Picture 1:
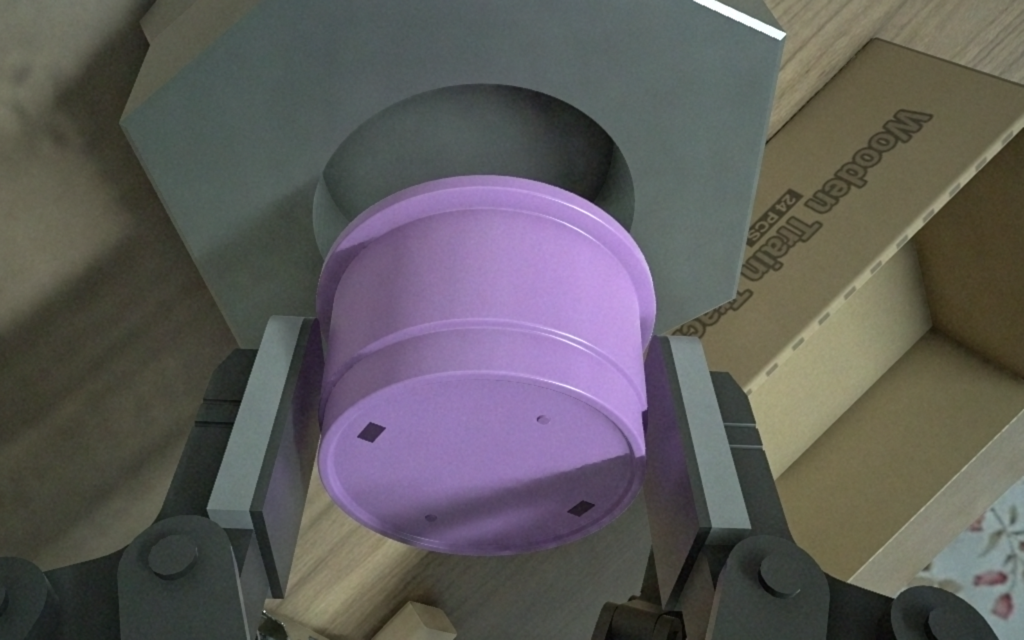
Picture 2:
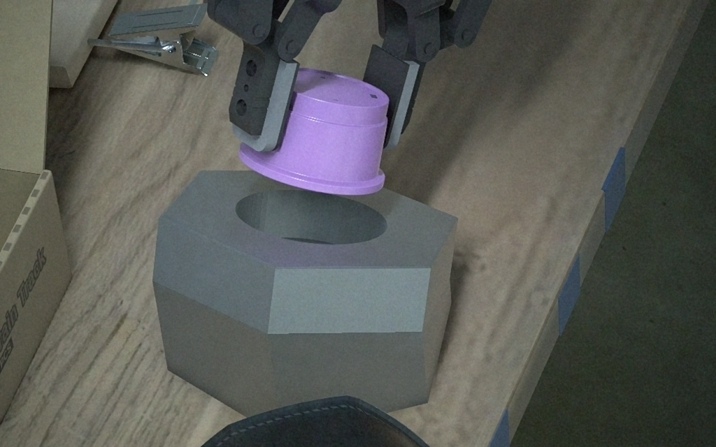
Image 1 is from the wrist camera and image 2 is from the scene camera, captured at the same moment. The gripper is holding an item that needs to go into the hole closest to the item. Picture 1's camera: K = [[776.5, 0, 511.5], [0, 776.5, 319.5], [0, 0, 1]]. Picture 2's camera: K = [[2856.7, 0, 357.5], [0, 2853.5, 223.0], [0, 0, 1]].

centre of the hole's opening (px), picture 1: (477, 226)
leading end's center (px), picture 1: (487, 311)
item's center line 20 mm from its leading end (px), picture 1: (484, 401)
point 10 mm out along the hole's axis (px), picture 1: (481, 263)
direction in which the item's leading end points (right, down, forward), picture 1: [0.00, -0.72, 0.70]
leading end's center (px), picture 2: (310, 169)
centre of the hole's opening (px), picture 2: (311, 216)
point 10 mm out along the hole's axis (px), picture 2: (314, 192)
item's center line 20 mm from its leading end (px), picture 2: (321, 120)
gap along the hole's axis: 18.7 mm
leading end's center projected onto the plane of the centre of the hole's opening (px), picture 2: (305, 213)
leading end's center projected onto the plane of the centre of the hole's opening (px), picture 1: (478, 240)
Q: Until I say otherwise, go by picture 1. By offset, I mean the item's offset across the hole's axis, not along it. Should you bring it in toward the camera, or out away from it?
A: In toward the camera
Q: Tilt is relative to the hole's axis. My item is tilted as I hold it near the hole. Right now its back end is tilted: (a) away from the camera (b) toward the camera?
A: b
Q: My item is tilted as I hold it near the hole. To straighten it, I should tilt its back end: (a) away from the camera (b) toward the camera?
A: a
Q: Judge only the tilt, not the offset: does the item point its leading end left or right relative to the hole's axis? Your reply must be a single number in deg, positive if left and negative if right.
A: -5.8
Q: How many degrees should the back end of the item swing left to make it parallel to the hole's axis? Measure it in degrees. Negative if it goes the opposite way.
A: -5.8
